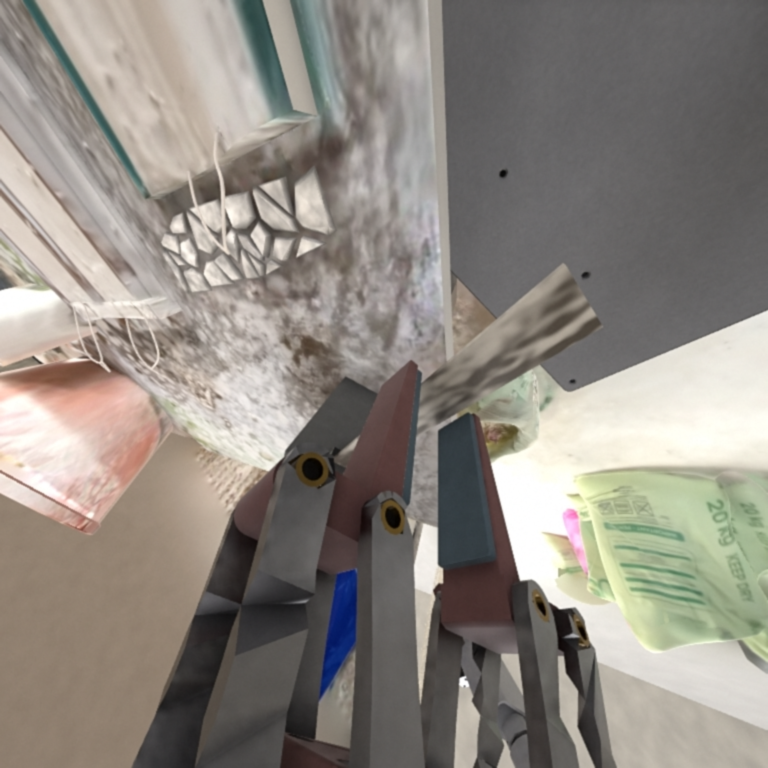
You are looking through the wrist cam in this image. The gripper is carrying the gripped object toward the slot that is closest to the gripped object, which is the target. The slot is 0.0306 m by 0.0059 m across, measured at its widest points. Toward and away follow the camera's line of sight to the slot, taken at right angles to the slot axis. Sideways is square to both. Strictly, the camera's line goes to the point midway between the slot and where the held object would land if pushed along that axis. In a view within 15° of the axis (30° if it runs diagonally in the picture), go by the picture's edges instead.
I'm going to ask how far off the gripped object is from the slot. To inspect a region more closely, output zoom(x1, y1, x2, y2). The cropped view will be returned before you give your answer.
zoom(250, 360, 430, 540)
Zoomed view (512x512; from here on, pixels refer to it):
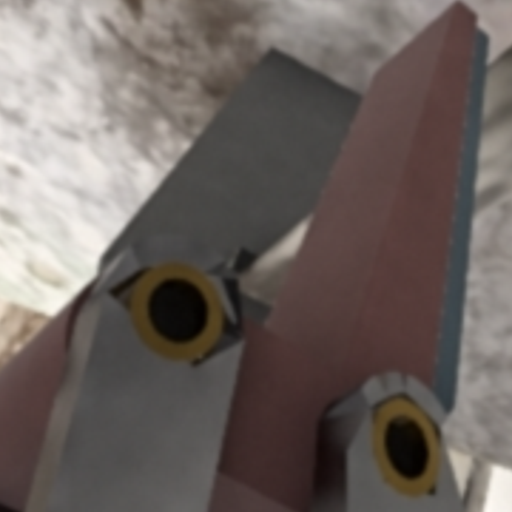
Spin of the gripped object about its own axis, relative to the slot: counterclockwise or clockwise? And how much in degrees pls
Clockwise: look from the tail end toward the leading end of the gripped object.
28° counterclockwise
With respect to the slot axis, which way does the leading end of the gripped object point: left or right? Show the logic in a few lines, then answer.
Leading end at (269, 303)
50 mm back along its center line: (421, 197)
If it were straight, that would be at (332, 181)
The difference has a component of 88.1 px right
At about 5.74 px/mm, that's 88.1 / 5.74 = 15.3 mm
Its tail end leans asin(15.3 / 50) = 18° that way, so its leading end points left
=> left
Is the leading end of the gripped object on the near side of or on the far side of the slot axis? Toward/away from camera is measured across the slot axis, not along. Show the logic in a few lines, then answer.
Leading end at (269, 303), slot at (292, 288)
Gap along the axis ≈ 2.4 mm
Pushed straight in, it lands at (267, 307)
Its miss has a component of 28.9 px to the near side
Scale that way ≈ 4.24 px/mm
Offset = 28.9 / 4.24 = 6.8 mm
=> near side
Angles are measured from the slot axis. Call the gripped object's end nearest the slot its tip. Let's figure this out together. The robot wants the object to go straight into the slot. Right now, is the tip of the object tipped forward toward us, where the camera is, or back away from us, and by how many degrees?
Forward toward us, 11 degrees.
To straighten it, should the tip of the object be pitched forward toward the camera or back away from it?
The tip should be pitched back away from the camera.
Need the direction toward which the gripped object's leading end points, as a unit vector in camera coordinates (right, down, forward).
[-0.63, 0.56, 0.53]
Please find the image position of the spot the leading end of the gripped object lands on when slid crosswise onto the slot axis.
(294, 284)
